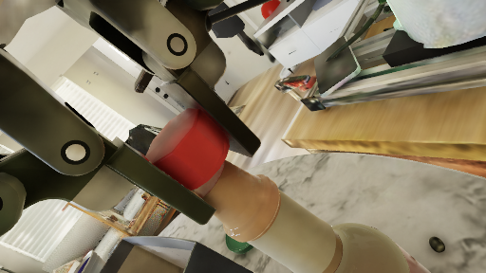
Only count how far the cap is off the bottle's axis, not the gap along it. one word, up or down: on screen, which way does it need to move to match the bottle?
down
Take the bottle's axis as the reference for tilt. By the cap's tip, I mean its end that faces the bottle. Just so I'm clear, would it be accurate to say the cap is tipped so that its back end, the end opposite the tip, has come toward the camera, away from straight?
Yes
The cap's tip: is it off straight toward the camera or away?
Away, by 11°.
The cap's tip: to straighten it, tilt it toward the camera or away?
Toward, by 11°.
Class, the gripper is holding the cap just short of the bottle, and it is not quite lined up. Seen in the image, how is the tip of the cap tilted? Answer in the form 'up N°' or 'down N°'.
down 4°
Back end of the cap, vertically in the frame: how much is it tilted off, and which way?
4°, up
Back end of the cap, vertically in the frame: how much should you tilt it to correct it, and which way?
4°, down
